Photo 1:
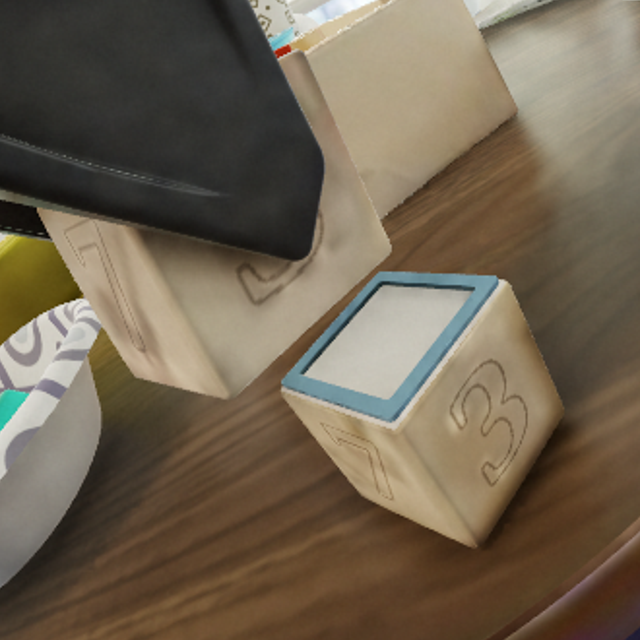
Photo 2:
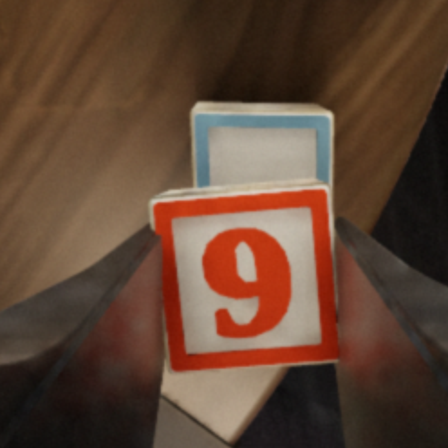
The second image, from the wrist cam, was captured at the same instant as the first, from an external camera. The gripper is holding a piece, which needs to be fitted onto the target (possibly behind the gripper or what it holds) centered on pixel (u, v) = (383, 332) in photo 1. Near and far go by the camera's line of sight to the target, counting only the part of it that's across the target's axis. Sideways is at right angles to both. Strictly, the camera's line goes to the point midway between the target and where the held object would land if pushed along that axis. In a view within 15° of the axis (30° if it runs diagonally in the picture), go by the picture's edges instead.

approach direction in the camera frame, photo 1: [0.47, 0.72, 0.51]
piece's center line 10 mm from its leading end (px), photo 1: (218, 256)
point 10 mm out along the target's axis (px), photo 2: (263, 189)
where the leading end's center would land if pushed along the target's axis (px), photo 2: (249, 239)
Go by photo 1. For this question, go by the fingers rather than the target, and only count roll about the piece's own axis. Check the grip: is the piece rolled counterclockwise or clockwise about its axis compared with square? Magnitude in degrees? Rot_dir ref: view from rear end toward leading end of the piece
counterclockwise, 5.4°
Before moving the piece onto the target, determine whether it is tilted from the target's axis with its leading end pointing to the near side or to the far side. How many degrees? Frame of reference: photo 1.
near side, 3.3°
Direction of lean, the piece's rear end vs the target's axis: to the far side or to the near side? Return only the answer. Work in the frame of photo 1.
far side
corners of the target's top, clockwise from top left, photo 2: (194, 113), (333, 113), (329, 243), (196, 243)
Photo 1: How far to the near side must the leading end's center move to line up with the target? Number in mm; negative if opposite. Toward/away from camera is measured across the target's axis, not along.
-2
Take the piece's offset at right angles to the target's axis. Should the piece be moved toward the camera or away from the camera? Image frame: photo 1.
away from the camera
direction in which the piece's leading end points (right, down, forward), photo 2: [0.03, -0.16, 0.99]
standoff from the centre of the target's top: 15 mm
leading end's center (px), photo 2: (248, 259)
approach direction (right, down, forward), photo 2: [0.02, -0.28, 0.96]
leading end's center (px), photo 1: (256, 318)
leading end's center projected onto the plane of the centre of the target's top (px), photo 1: (316, 392)
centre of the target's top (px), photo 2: (263, 179)
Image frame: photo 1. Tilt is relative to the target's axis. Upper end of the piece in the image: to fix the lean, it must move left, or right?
left
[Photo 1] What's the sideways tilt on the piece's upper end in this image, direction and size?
Right, 6.1°
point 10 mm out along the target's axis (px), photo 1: (347, 281)
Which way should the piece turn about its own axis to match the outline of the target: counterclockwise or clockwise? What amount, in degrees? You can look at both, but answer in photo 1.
clockwise, 5.4°
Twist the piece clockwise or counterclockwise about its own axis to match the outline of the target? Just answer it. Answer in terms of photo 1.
clockwise
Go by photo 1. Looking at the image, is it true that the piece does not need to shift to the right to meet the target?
No
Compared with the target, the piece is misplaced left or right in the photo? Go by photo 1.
Left
